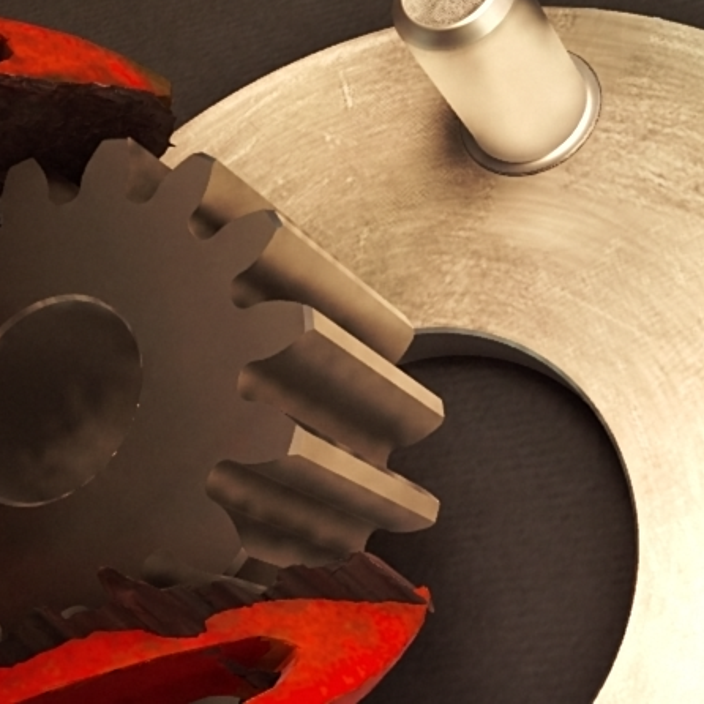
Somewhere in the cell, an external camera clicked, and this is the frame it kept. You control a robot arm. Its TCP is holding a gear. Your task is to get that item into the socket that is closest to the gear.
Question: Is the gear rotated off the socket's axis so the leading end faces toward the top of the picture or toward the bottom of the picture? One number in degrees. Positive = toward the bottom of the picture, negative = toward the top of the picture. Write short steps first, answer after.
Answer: Leading end at (225, 473)
20 mm back along its center line: (91, 416)
If it were straight, that would be at (90, 399)
The difference has a component of 14.5 px toward the bottom of the picture
At about 13.65 px/mm, that's 14.5 / 13.65 = 1.1 mm
Its tail end leans asin(1.1 / 20) = 3° that way, so its leading end points toward the top of the picture
=> -3

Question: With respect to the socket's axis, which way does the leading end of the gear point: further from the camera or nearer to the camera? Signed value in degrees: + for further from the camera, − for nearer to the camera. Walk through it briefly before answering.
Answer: Leading end at (225, 473)
20 mm back along its center line: (91, 416)
If it were straight, that would be at (90, 399)
The difference has a component of 9.0 px nearer to the camera
At about 9.95 px/mm, that's 9.0 / 9.95 = 0.9 mm
Its tail end leans asin(0.9 / 20) = 3° that way, so its leading end points further from the camera
=> 3

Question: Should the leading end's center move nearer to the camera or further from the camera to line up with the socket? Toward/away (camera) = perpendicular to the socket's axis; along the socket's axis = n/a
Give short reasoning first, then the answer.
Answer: Leading end at (225, 473), socket at (399, 558)
Gap along the axis ≈ 26.3 mm
Pushed straight in, it lands at (354, 545)
Its miss has a component of 46.0 px further from the camera
Scale that way ≈ 8.39 px/mm
Offset = 46.0 / 8.39 = 5.5 mm
=> nearer

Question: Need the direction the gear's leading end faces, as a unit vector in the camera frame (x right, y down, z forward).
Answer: [0.31, 0.39, 0.87]

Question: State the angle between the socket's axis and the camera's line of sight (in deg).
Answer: 28

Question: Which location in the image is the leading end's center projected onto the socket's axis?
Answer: (276, 488)
